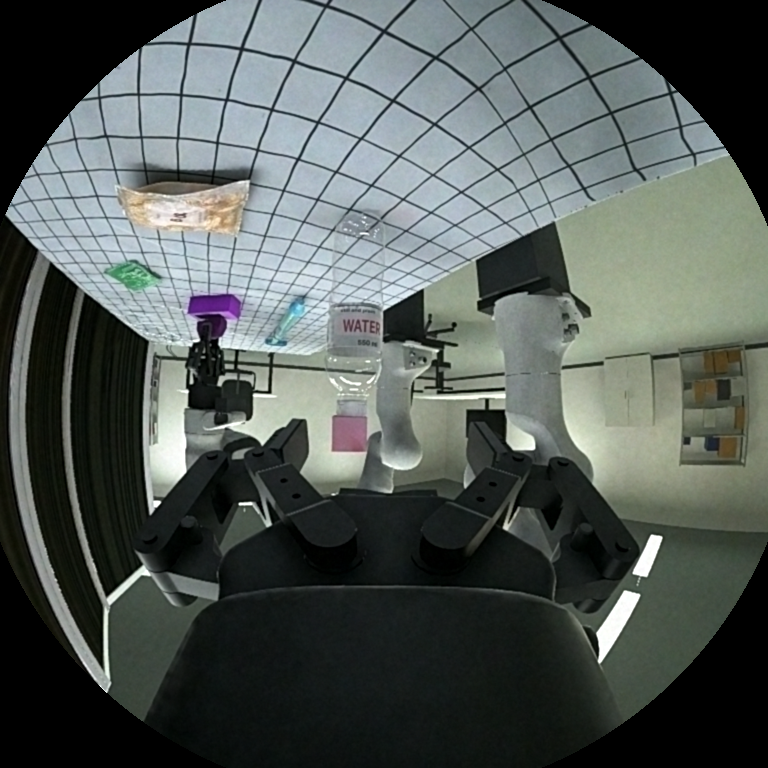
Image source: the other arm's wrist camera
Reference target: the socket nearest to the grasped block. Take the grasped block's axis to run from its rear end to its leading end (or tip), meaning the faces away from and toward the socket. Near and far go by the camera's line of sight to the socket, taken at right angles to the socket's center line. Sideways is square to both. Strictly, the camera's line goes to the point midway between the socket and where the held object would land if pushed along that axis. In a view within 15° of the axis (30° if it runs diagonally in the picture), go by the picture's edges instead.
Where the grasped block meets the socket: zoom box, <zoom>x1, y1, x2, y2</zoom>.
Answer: <zoom>160, 280, 260, 380</zoom>
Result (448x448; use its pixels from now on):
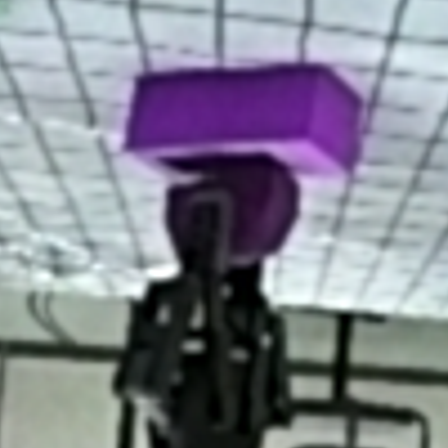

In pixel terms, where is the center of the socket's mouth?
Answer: (223, 163)

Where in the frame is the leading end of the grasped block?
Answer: (232, 184)

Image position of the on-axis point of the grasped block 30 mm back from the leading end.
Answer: (231, 245)

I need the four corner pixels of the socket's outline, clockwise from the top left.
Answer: (151, 156), (266, 150), (296, 171), (184, 176)

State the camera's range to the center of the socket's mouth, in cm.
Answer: 64.1 cm

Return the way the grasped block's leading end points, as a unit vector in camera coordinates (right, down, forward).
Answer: [-0.11, -0.99, 0.07]

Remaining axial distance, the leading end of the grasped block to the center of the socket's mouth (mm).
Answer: 7.9 mm

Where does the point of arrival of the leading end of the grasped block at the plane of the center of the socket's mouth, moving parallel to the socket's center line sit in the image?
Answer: (235, 167)

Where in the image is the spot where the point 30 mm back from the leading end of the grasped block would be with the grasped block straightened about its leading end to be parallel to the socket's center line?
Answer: (224, 245)

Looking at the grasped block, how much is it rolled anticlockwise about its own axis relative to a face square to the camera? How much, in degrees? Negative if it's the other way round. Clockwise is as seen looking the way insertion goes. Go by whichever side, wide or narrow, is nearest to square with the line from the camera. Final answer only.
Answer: 30

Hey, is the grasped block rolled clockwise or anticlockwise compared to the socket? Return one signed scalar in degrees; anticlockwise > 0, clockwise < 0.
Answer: 1

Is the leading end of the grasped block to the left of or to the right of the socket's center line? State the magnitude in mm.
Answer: Unclear from this view: probably between 2.0 mm right and 12.0 mm right. I'd look again from closer, or from another side.

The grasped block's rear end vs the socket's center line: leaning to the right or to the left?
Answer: right

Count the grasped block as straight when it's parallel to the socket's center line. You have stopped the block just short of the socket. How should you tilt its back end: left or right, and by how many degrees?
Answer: Left, 6°
